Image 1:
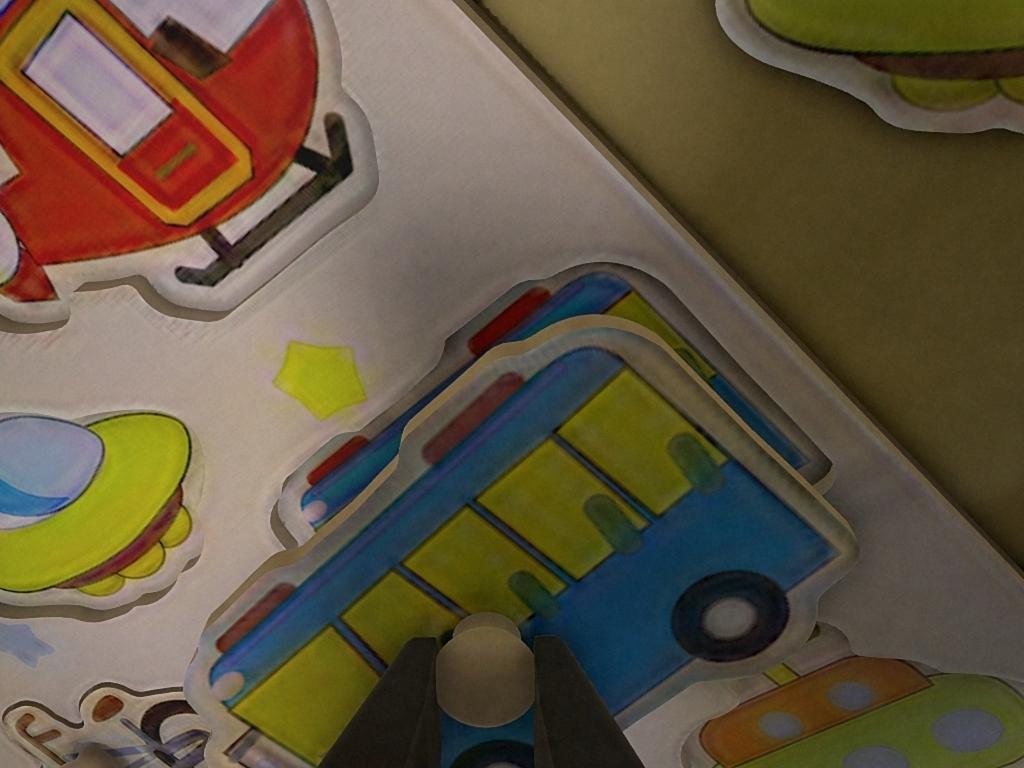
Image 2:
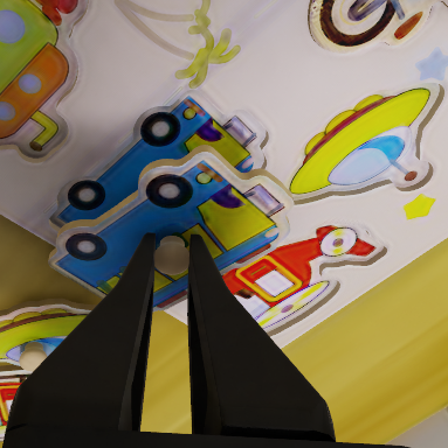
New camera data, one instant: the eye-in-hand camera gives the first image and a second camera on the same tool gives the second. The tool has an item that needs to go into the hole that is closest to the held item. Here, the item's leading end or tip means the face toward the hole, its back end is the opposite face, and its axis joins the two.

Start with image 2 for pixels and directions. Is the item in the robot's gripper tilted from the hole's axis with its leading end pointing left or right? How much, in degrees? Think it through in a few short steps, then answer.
Leading end at [170, 234]
10 mm back along its center line: [170, 257]
If it were straight, that would be at [176, 254]
The difference has a component of 6.3 px left
At about 3.2 px/mm, that's 6.3 / 3.2 = 2.0 mm
Its back end leans asin(2.0 / 10) = 12° that way, so its leading end points right
Final answer: 12° right

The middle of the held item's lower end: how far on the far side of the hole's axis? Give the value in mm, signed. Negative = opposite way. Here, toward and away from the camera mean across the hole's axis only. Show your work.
Image 2: leading end at [170, 234], hole at [163, 186]
Image 1: leading end at [491, 628], hole at [513, 518]
Let g be the gap along the axis, d the offset away from image 2's camera, and s the offset to the right in image 2
s ≈ -2.0 mm
In image 2 it looks 15.8 mm out along the axis: 0.58 g + 0.81 d + 0.01 s = 15.8
In image 1 it looks 13.3 mm out along the axis: 0.67 g - 0.68 d + 0.32 s = 13.3
Solving: g = 23.5 mm, d = 2.7 mm
Final answer: 2.7

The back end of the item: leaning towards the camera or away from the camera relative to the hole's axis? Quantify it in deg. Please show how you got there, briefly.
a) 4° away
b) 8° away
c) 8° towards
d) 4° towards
Leading end at [170, 234]
10 mm back along its center line: [170, 257]
If it were straight, that would be at [176, 254]
The difference has a component of 1.7 px away from the camera
At about 2.36 px/mm, that's 1.7 / 2.36 = 0.7 mm
Its back end leans asin(0.7 / 10) = 4° that way, so its leading end points towards the camera
Final answer: a

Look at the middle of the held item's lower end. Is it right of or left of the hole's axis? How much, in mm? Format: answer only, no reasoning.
2.0 mm left
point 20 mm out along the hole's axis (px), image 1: [487, 622]
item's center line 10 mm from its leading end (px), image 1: [490, 688]
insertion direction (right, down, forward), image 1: [0.17, -0.53, 0.83]
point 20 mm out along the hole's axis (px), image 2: [173, 220]
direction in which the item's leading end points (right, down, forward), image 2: [0.04, -0.65, 0.76]
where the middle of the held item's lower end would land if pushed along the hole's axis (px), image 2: [160, 193]
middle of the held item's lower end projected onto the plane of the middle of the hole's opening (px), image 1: [522, 503]

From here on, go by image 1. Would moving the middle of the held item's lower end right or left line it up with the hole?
left

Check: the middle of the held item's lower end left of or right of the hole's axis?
right

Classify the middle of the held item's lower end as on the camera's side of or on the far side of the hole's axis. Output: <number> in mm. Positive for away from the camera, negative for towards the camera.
-3.2

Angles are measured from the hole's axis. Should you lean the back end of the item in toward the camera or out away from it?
away

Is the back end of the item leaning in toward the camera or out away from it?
toward
